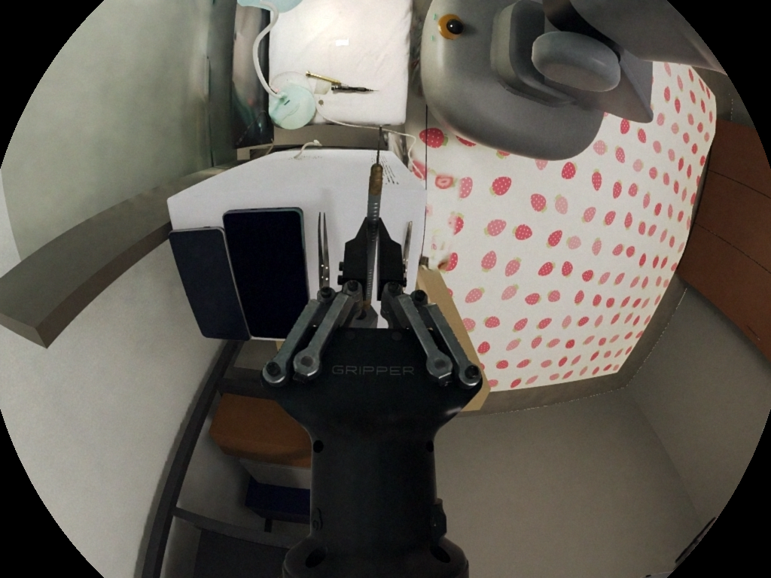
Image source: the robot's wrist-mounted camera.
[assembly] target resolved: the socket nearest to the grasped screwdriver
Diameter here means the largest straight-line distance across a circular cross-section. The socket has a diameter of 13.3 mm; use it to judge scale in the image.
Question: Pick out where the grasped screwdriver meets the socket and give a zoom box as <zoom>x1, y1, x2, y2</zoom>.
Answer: <zoom>320, 260, 420, 360</zoom>
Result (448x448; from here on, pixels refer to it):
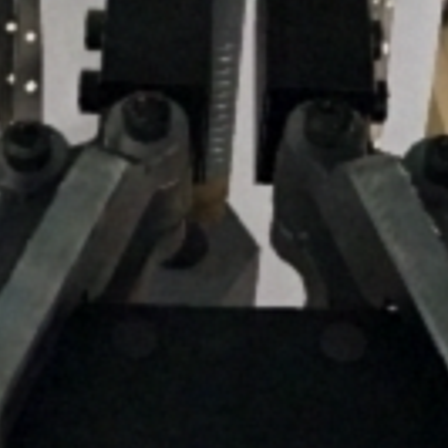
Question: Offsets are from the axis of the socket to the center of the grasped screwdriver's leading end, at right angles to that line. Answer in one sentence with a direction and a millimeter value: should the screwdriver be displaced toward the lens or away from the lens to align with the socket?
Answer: It should be displaced 4.1 mm toward the lens.
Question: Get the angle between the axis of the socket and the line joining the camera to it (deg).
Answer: 37
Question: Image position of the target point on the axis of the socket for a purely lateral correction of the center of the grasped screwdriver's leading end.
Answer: [176, 229]
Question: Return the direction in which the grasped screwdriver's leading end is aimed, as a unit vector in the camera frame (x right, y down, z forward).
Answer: [-0.09, 0.63, 0.77]
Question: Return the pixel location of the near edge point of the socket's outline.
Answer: [175, 270]
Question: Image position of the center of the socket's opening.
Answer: [176, 243]
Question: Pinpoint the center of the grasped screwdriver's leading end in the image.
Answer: [207, 215]
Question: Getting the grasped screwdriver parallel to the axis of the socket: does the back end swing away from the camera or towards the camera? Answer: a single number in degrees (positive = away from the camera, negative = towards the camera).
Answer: 3
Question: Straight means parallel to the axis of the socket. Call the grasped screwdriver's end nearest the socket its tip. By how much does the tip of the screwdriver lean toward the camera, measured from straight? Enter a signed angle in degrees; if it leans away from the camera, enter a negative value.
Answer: -3°
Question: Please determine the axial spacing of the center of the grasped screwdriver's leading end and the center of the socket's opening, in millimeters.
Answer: 4.8
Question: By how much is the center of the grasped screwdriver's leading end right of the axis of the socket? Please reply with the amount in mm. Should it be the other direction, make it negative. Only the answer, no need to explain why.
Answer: 6.2
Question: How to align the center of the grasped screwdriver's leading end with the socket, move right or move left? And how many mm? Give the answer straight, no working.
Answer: 6.2 mm left
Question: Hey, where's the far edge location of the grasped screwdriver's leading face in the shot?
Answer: [207, 201]
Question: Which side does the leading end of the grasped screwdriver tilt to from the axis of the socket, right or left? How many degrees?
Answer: 0 degrees
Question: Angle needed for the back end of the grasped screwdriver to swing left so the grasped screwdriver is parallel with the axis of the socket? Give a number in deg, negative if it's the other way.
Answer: 0
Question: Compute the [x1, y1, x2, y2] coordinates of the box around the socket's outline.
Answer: [144, 218, 208, 269]
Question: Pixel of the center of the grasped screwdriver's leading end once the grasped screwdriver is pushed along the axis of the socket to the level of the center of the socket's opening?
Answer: [206, 229]
